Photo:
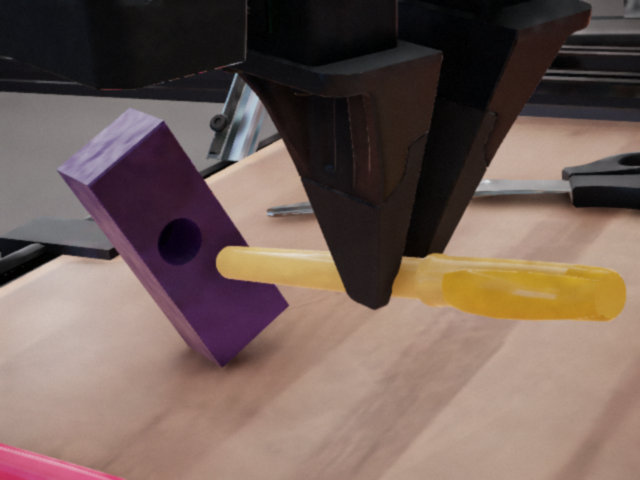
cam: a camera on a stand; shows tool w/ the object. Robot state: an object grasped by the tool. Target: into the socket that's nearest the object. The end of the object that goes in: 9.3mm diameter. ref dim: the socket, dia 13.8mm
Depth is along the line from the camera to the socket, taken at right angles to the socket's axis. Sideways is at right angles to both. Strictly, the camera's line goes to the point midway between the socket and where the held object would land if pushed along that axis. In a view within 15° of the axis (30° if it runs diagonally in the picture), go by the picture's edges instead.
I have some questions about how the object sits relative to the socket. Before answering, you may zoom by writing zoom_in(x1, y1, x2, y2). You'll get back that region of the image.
zoom_in(120, 150, 290, 320)
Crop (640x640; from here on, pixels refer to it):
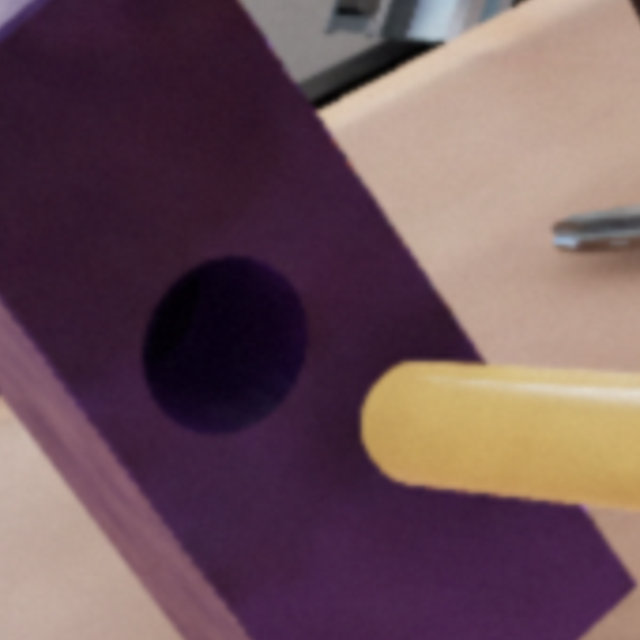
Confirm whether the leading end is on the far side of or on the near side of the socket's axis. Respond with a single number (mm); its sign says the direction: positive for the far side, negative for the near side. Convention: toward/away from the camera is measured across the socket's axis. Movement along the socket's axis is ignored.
+7
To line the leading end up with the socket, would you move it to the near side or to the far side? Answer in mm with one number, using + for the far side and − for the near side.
-7
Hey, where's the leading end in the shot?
(403, 421)
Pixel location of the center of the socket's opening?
(226, 345)
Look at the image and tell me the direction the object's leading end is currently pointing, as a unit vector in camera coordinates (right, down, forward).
[-0.63, -0.04, 0.78]
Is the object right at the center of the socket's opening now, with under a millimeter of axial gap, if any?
No
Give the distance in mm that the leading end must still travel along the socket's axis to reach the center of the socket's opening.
17 mm
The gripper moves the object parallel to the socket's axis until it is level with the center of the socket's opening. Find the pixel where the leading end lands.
(299, 367)
